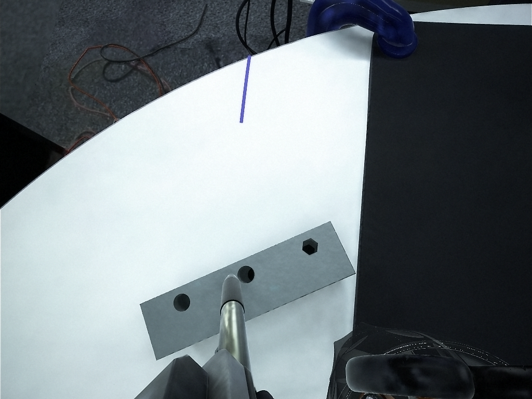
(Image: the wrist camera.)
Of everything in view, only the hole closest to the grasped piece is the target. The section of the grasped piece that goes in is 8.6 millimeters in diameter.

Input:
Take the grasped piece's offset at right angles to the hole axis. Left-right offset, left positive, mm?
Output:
7.3 mm
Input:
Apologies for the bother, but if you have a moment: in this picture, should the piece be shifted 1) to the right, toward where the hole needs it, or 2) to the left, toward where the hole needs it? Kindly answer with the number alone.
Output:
1
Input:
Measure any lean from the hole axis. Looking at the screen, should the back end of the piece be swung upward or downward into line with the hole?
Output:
upward
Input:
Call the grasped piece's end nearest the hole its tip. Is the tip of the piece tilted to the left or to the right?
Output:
The tip is tilted to the left.
